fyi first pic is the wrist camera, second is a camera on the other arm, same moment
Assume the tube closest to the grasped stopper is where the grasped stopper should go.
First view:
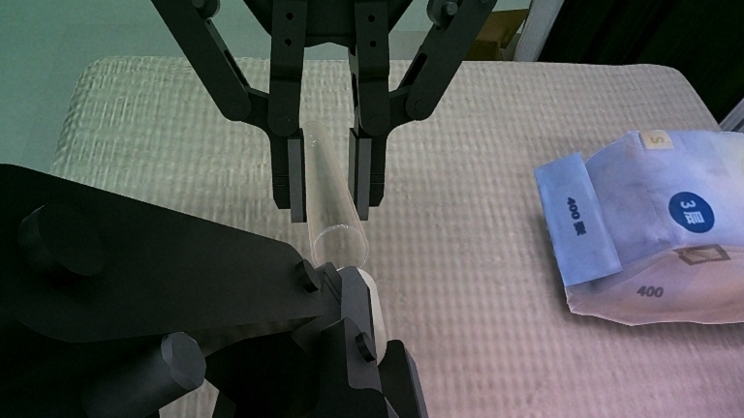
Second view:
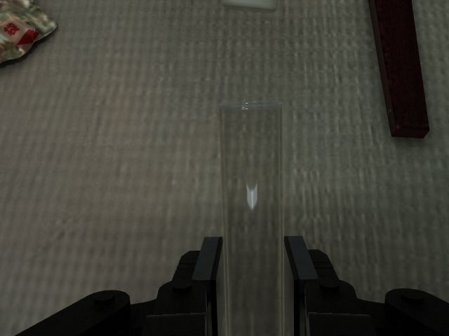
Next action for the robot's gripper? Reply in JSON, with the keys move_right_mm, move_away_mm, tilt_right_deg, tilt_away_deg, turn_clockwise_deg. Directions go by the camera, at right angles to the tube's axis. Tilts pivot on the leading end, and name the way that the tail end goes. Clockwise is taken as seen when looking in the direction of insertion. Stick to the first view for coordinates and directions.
{"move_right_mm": 0.0, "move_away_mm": 0.1, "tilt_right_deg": 7, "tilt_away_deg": 4, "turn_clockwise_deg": 0}
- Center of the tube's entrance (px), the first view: (340, 252)
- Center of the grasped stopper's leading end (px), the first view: (349, 291)
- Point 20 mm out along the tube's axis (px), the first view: (346, 279)
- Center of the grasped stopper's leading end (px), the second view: (249, 10)
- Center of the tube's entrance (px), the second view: (250, 103)
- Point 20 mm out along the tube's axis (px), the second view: (249, 36)
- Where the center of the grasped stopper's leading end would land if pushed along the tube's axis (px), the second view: (250, 103)
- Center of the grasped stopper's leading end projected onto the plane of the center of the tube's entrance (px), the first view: (340, 252)
